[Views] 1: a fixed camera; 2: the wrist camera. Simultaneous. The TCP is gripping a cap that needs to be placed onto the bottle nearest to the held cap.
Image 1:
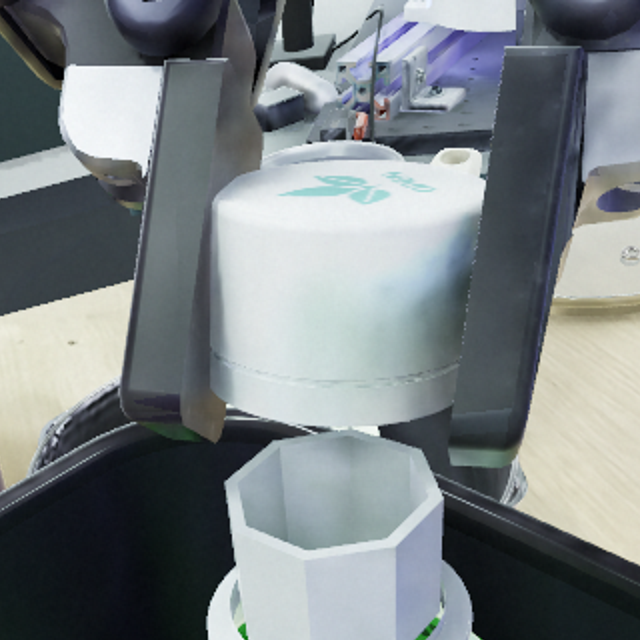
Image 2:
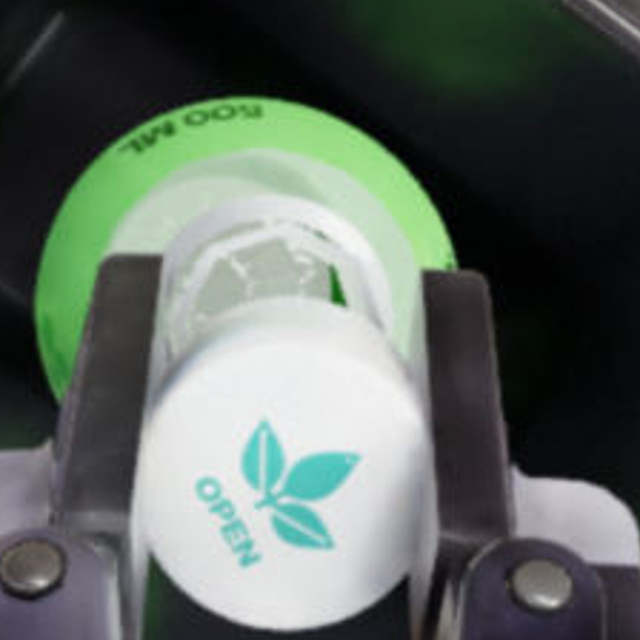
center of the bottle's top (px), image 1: (329, 489)
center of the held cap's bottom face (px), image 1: (336, 375)
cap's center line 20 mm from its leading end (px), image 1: (348, 195)
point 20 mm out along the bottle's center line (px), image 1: (320, 331)
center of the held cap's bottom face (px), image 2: (288, 427)
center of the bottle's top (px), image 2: (279, 327)
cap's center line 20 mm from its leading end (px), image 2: (288, 488)
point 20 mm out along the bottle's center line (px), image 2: (294, 336)
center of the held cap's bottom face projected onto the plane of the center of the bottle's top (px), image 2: (282, 419)
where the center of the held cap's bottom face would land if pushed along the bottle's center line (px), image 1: (339, 436)
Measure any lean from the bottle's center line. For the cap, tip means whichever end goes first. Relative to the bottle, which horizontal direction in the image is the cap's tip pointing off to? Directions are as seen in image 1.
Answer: Left
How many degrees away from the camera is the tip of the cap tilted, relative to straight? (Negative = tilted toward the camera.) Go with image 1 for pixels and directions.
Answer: -9.5°
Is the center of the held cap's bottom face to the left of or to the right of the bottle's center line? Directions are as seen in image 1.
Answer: right
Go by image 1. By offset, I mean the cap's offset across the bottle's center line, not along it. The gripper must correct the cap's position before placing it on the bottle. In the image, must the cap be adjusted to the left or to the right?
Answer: To the left
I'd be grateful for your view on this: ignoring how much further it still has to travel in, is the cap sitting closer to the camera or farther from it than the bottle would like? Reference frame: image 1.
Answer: farther
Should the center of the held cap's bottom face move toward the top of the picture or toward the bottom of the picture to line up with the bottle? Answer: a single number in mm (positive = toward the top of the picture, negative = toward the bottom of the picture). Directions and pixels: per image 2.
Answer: +10.6
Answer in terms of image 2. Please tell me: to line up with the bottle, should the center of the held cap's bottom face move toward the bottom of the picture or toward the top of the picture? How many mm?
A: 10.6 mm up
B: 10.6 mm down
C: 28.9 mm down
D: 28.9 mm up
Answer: A
